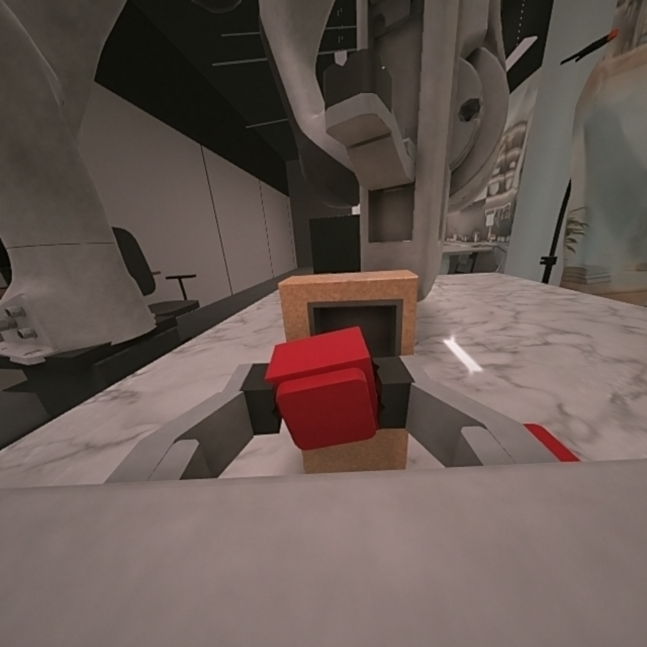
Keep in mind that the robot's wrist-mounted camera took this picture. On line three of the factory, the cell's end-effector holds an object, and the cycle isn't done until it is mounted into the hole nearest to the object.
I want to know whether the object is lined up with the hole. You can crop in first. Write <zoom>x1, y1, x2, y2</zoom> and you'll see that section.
<zoom>220, 200, 470, 450</zoom>
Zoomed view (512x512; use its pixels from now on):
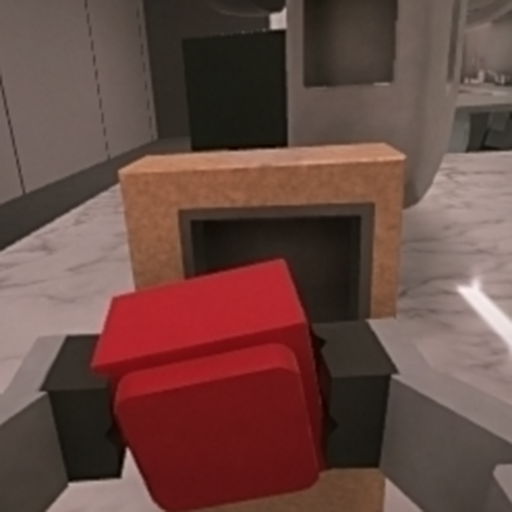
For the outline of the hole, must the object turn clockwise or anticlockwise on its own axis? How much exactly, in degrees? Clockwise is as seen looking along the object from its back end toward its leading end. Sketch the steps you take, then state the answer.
Across its leading end, its midline runs from (137, 362) to (297, 329)
Matched to the hole, that would run from (134, 353) to (298, 339)
So it's rolled about 9° anticlockwise
Final answer: Clockwise, 9°
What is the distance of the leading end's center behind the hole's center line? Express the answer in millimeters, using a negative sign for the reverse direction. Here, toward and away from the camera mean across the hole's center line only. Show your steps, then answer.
Leading end at (216, 346), hole at (275, 295)
Gap along the axis ≈ 13.1 mm
Pushed straight in, it lands at (224, 315)
Its miss has a component of 28.3 px away from the viewer
Scale that way ≈ 4.17 px/mm
Offset = 28.3 / 4.17 = 6.8 mm
Final answer: +6.8
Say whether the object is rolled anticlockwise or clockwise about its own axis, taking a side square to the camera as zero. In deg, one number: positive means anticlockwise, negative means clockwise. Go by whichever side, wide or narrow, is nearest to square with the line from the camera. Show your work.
Across its leading end, its midline runs from (137, 362) to (297, 329)
Square to the camera, that would run from (134, 351) to (298, 341)
So it's rolled about 10° anticlockwise
Final answer: +10
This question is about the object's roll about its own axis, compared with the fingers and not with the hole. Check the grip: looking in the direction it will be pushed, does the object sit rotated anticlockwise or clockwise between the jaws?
It sits rotated anticlockwise between the jaws.
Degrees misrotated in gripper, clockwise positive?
-11°
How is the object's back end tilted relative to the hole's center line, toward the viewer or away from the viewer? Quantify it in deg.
Away, 6°
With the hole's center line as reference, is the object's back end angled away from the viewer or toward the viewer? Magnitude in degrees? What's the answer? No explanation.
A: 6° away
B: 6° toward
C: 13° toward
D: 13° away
A
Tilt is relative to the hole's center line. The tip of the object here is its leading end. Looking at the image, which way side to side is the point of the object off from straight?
Left
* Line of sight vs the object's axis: 38°
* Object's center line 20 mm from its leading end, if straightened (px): (198, 414)
